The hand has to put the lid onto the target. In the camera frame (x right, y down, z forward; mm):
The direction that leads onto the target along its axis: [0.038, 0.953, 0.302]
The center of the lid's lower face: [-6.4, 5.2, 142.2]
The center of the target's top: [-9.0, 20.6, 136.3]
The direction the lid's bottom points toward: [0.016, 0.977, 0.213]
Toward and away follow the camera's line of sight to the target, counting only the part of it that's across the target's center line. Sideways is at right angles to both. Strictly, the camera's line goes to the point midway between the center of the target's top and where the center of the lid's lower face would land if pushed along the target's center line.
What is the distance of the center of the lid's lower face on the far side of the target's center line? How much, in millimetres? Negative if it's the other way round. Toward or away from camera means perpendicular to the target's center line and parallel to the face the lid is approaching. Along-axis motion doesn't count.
10.0
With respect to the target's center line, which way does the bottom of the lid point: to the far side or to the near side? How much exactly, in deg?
5° to the near side
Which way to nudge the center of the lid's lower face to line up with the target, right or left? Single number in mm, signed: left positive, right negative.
3.9
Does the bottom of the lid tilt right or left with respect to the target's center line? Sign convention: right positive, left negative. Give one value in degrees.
-2
